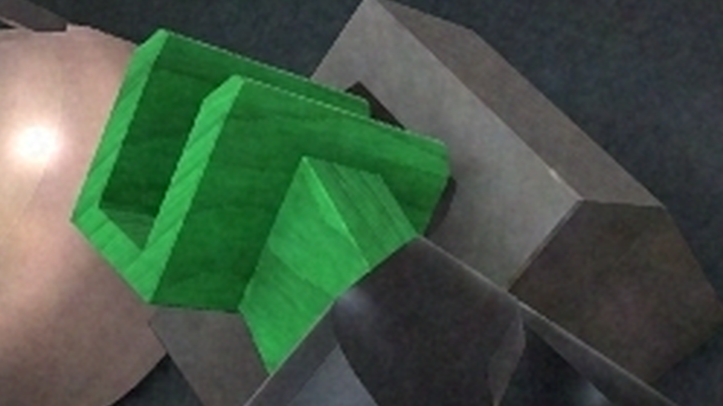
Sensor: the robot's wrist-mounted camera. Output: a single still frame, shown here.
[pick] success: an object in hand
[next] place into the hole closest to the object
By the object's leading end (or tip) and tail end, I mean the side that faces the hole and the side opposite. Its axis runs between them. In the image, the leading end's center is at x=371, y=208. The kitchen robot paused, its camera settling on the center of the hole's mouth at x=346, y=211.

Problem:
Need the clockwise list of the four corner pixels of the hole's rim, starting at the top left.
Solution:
x=352, y=73, x=466, y=191, x=341, y=350, x=245, y=228
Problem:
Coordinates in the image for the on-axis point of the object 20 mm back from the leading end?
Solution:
x=271, y=186
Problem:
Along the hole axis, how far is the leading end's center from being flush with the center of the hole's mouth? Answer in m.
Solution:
0.0039 m
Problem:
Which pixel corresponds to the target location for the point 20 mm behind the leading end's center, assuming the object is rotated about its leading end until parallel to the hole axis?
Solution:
x=284, y=204
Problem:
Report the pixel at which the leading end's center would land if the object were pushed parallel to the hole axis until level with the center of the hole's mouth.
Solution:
x=386, y=209
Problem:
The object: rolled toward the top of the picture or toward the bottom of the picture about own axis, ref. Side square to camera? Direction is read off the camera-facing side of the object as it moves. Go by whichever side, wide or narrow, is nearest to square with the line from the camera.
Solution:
down
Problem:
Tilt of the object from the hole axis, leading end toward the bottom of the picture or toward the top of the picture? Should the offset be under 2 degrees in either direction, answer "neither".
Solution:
down
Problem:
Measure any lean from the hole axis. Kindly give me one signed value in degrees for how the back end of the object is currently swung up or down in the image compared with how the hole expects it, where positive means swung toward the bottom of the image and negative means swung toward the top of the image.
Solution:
-7.1°
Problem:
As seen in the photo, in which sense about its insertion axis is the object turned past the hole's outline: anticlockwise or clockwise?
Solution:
anticlockwise
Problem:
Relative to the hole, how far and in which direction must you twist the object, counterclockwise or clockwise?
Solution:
Twist it 16.5° clockwise.
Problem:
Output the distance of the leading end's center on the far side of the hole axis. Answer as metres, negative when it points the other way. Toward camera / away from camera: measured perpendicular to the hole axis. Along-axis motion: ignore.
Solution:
-0.0077
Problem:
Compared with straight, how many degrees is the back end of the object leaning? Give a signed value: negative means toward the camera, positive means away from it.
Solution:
+8.3°
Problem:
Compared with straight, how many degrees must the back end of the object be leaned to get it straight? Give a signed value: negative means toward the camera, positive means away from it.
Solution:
-8.3°
